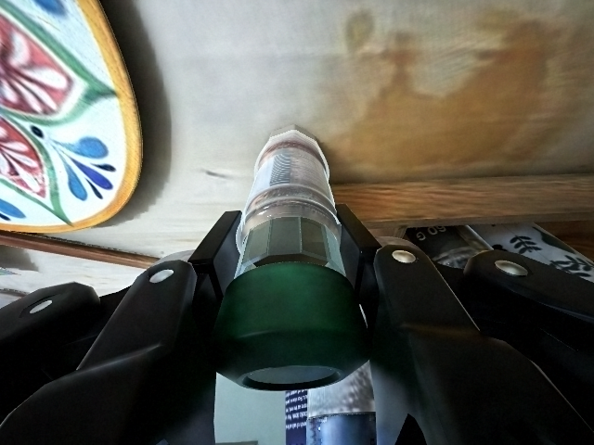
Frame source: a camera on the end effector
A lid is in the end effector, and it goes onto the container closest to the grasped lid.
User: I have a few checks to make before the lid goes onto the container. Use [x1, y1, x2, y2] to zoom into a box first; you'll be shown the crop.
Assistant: [170, 230, 370, 430]
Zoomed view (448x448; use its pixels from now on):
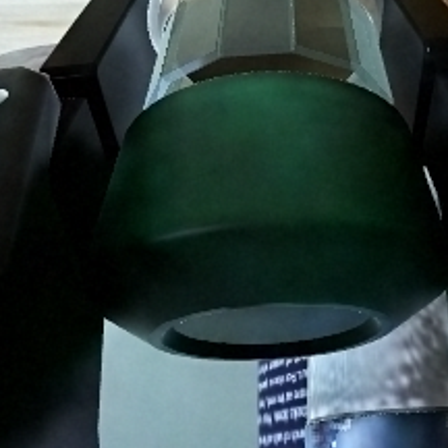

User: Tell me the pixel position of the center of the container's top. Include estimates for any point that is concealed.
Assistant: [269, 126]

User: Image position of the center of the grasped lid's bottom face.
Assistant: [268, 159]

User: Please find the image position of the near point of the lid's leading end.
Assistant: [269, 69]

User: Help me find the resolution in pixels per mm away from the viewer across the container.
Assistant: 3.9

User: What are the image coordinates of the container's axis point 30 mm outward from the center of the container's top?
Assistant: [268, 441]

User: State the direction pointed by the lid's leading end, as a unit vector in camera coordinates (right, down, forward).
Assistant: [-0.05, -0.64, 0.76]

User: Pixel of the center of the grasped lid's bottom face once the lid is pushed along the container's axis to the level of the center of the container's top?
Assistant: [269, 140]

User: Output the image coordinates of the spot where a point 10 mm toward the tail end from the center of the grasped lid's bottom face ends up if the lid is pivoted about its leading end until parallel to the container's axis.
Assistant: [268, 237]

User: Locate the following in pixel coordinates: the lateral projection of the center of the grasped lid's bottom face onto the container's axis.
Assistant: [269, 145]

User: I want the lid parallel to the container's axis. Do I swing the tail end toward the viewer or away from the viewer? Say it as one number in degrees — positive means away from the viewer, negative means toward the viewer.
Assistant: 0

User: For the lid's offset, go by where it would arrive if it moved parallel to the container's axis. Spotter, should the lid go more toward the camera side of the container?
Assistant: Yes

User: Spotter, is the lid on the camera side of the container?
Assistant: No

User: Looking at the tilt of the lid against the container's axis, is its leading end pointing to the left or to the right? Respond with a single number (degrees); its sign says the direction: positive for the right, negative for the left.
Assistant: -1

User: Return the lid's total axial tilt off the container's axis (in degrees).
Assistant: 1°
